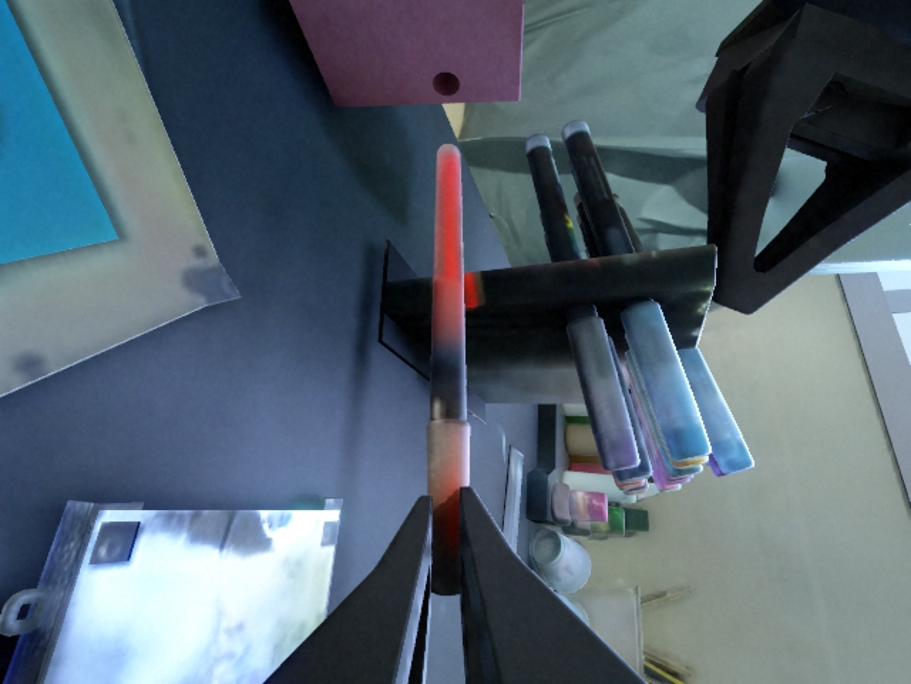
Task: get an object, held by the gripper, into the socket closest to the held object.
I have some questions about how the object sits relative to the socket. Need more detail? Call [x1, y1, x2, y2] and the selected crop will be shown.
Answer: [320, 30, 550, 260]
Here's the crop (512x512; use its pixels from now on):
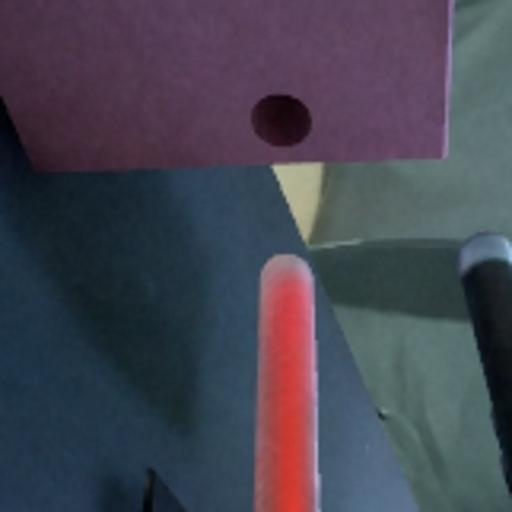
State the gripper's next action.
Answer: Swing the object's back end 4 degrees left, pivoting on its leading end. Shift the object 2.9 mm left and 2.3 mm to the near side. Then push it straight in.
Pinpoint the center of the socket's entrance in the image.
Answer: [281, 121]
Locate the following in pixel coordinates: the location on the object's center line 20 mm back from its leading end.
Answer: [286, 382]
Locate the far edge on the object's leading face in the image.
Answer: [284, 286]
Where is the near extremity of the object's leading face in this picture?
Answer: [288, 248]
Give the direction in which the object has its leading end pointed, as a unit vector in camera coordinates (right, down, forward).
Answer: [0.00, -0.95, 0.32]
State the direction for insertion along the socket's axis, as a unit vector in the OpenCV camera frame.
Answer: [0.07, -0.95, 0.31]
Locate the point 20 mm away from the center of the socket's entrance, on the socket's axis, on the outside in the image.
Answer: [271, 225]
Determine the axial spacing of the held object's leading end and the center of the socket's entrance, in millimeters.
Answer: 25.3
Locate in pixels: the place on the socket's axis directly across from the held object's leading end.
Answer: [268, 254]
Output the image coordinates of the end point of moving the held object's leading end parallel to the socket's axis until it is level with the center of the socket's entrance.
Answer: [298, 136]
